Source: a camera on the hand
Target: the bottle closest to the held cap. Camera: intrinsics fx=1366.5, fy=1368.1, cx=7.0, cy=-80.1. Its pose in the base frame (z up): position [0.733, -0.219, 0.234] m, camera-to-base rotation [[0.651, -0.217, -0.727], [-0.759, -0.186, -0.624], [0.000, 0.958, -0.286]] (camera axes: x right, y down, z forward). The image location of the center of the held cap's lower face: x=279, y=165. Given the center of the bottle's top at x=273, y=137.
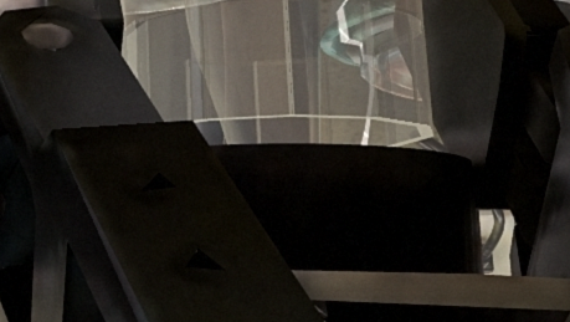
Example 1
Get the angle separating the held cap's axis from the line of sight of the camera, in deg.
84
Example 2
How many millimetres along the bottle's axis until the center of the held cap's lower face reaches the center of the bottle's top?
3.6 mm
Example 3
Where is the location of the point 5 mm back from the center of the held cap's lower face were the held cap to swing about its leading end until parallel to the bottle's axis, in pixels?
x=281, y=211
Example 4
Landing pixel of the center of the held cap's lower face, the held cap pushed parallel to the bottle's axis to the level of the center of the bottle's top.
x=277, y=132
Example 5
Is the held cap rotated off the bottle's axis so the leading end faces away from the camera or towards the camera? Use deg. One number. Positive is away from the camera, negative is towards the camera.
-1
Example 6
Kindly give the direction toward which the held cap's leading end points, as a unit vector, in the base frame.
[0.02, -0.01, -1.00]
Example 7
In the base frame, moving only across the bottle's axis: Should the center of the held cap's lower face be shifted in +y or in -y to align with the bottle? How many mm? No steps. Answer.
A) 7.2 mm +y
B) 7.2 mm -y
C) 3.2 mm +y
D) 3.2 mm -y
D
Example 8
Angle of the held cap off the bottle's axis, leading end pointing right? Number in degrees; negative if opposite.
1
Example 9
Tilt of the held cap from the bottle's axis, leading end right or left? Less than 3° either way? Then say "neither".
neither
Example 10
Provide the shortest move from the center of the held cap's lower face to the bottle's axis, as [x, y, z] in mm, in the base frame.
[-3.2, -3.2, 0.0]
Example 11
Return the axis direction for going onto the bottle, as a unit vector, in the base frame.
[0.00, 0.00, -1.00]
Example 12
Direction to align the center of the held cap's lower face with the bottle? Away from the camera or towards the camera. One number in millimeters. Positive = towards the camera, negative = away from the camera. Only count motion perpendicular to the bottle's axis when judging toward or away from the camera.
-4.5
